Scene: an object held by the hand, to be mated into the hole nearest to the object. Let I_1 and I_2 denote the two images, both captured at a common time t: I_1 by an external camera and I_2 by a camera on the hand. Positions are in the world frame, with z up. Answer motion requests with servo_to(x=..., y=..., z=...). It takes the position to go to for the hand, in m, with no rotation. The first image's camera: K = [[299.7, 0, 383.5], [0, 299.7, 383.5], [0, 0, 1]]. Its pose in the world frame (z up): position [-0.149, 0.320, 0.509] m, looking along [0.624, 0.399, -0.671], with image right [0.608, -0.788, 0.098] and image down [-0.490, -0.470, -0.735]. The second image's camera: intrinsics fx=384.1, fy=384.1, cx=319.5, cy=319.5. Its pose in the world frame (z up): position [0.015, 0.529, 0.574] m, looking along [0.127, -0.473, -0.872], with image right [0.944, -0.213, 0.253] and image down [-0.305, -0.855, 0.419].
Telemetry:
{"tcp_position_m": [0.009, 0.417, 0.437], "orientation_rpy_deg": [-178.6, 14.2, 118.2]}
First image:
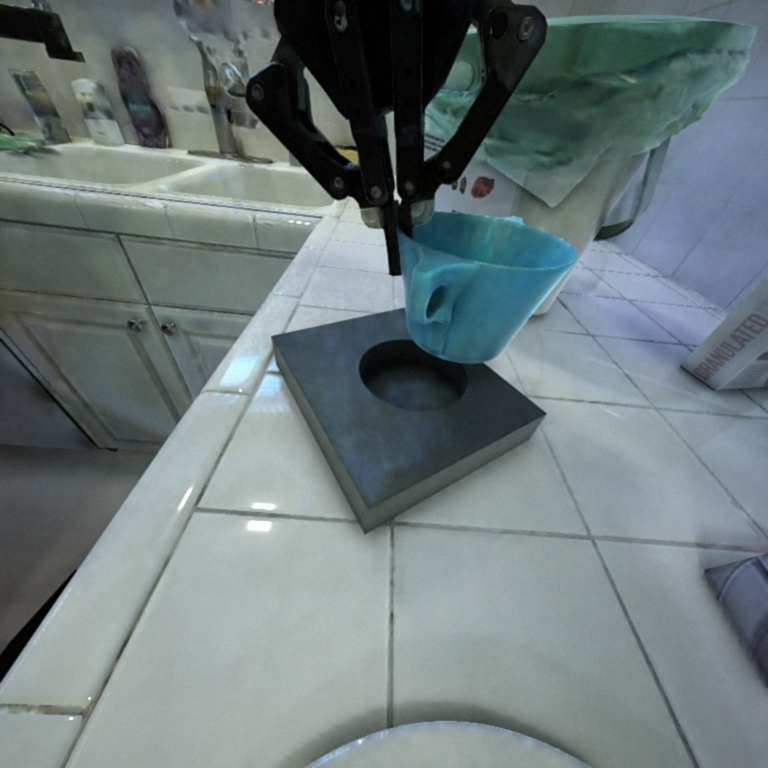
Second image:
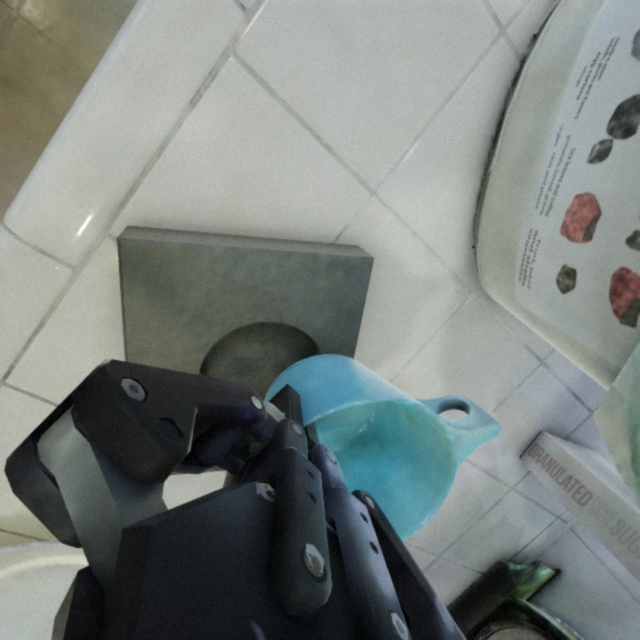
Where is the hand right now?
[0.009, 0.417, 0.437]
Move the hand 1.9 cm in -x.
servo_to(x=-0.010, y=0.417, z=0.437)
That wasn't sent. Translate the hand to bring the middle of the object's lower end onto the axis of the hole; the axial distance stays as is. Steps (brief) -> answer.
Now at [0.009, 0.417, 0.437]
Move by [-0.027, 0.012, 0.000]
x: 0.009 - 0.027 = -0.018
y: 0.417 + 0.012 = 0.429
z: 0.437 + 0.000 = 0.437
So: servo_to(x=-0.018, y=0.429, z=0.437)
